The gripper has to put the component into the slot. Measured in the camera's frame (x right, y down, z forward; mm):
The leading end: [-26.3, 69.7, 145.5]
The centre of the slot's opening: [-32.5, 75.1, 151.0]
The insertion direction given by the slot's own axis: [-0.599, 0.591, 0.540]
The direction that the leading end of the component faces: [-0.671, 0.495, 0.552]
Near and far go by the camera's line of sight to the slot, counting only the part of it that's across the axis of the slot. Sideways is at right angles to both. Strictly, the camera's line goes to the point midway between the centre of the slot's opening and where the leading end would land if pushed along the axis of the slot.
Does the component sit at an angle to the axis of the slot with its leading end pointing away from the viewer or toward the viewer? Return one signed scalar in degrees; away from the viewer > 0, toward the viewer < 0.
-1
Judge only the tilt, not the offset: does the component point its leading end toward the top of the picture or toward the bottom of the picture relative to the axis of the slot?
Up
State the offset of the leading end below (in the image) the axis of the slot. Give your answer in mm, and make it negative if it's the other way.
0.5
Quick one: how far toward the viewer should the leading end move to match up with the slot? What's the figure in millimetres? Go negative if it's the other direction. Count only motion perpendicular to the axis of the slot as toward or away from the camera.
0.0
